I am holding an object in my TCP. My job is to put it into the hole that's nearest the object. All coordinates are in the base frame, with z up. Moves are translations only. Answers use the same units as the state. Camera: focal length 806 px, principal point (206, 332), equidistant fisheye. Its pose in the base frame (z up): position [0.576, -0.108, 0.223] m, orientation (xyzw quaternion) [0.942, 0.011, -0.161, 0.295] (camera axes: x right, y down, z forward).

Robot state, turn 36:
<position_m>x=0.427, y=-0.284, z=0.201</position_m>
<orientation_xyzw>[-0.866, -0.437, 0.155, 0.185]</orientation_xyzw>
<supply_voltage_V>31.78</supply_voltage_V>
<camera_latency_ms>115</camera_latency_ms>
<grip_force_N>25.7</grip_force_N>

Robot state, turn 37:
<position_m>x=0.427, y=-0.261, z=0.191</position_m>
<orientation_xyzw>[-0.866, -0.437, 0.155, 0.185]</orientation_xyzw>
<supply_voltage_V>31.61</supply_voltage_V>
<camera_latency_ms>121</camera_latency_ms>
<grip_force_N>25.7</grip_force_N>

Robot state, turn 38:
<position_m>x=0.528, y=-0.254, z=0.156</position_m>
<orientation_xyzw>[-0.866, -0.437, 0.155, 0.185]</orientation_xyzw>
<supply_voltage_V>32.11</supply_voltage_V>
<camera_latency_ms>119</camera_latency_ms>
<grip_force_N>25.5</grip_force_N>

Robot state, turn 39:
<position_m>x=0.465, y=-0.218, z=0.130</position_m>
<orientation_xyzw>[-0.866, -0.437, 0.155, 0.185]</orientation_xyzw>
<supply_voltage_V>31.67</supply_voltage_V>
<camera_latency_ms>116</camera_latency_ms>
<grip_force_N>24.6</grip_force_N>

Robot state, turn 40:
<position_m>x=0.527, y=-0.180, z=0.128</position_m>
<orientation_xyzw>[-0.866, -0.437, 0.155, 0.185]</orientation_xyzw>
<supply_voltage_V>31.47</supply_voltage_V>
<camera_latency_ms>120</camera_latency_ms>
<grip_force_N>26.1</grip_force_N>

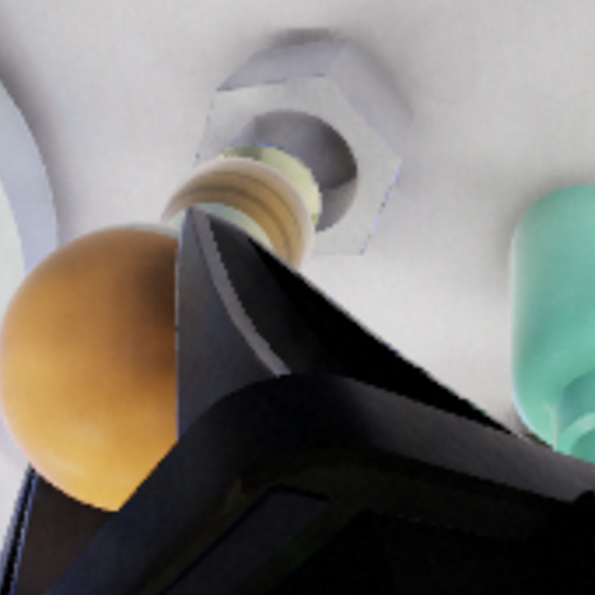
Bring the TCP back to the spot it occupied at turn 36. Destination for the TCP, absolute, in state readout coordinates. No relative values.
x=0.427, y=-0.284, z=0.201
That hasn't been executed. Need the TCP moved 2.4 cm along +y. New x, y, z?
x=0.527, y=-0.156, z=0.128
